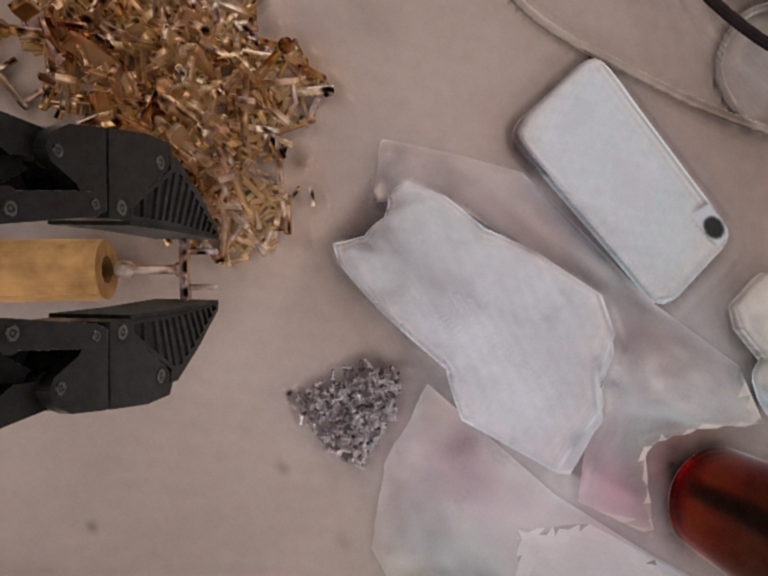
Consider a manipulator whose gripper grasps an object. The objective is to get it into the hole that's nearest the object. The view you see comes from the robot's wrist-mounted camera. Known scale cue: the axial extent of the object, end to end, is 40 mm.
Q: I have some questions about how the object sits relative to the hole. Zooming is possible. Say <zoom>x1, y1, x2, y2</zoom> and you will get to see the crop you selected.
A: <zoom>50, 180, 190, 320</zoom>
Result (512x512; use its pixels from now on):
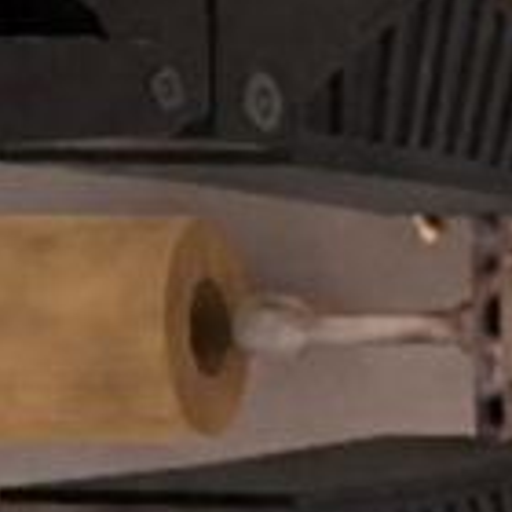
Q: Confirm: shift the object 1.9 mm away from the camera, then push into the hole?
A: Yes. It's already straight, so go ahead.
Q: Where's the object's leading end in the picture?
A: (241, 328)
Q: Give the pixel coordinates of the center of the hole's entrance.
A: (209, 327)
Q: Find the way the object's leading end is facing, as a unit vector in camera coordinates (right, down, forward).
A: [-0.99, 0.02, -0.17]
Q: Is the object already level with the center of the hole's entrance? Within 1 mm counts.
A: No
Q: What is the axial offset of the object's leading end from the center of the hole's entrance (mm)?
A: 3.9 mm
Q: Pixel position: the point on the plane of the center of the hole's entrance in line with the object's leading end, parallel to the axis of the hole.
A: (203, 329)
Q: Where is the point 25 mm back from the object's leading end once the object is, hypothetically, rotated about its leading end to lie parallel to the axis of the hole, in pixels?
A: (477, 326)
